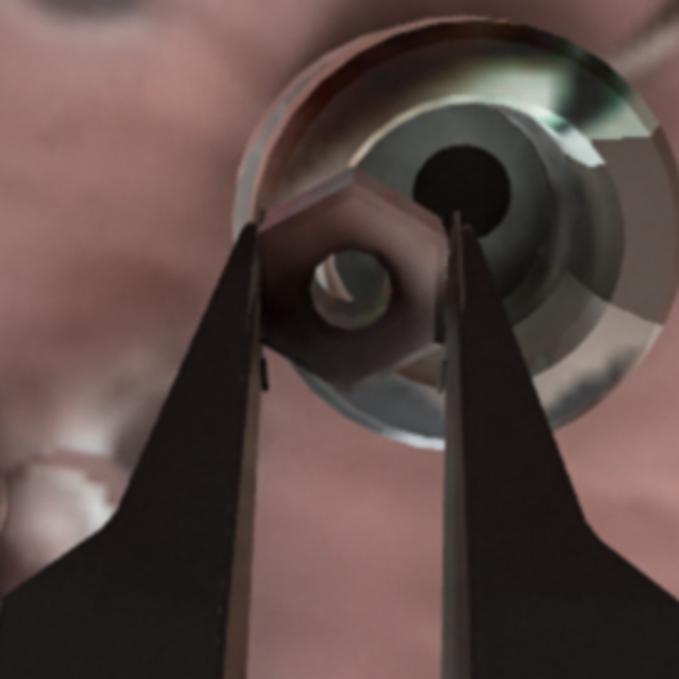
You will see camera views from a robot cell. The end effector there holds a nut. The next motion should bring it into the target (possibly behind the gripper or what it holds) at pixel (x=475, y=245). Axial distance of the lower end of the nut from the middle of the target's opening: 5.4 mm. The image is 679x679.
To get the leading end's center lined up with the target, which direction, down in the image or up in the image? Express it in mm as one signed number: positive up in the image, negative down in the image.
0.1

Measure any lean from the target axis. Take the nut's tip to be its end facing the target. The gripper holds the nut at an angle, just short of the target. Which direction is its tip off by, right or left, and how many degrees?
Right, 5 degrees

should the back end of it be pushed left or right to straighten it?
right
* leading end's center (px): [351, 262]
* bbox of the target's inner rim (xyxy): [327, 96, 620, 387]
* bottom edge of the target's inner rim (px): [472, 388]
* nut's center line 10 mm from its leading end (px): [351, 292]
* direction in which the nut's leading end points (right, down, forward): [0.02, -0.16, 0.99]
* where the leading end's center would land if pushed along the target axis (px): [346, 248]
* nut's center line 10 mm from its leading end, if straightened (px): [362, 293]
